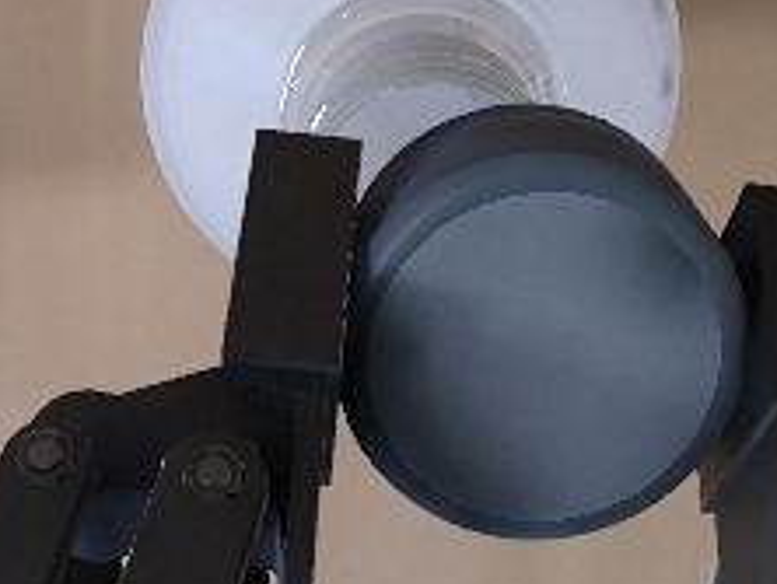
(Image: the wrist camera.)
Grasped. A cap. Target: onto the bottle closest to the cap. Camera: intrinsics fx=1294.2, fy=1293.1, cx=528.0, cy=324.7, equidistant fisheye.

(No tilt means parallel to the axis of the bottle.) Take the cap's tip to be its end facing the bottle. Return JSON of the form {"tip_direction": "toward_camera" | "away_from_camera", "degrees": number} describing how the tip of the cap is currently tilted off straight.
{"tip_direction": "away_from_camera", "degrees": 7}
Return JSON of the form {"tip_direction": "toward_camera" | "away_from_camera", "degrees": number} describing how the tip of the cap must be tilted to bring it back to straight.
{"tip_direction": "toward_camera", "degrees": 7}
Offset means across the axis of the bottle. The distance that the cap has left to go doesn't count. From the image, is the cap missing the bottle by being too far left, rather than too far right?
No
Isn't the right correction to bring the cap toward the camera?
Yes
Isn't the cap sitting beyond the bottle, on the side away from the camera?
Yes
